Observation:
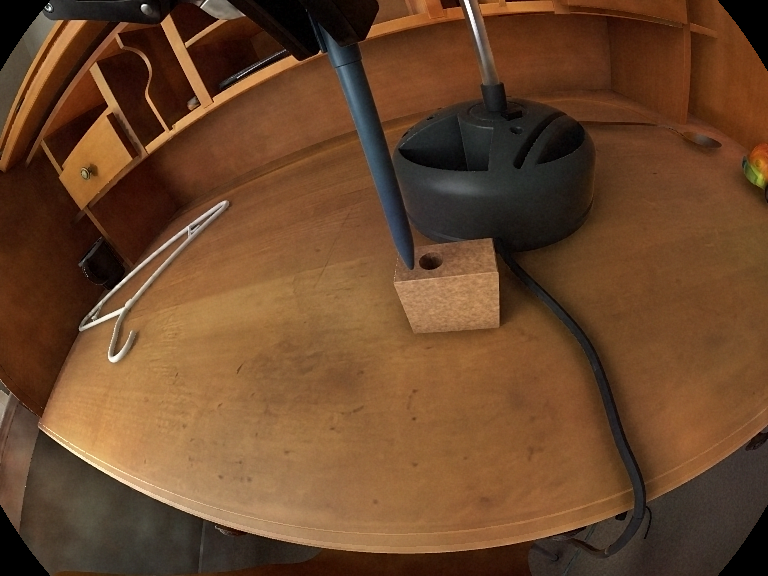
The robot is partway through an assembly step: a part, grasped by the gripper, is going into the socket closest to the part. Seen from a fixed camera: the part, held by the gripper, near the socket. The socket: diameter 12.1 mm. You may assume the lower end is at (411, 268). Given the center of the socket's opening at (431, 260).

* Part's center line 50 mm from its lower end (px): (383, 172)
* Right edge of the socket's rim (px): (443, 257)
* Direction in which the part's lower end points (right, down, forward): [0.26, 0.67, 0.70]
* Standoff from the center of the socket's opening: 0.0029 m
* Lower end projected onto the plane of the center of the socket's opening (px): (413, 273)
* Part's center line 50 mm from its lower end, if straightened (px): (378, 174)

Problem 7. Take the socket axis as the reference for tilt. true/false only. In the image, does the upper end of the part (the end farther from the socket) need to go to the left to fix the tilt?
true

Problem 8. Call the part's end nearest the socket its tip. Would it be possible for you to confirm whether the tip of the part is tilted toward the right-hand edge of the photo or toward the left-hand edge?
It is tilted toward the left-hand edge.

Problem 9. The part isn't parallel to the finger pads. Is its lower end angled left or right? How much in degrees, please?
Left, 0.7 degrees

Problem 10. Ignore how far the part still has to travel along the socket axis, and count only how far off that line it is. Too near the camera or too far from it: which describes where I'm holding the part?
Too near the camera.

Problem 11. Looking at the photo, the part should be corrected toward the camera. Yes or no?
No
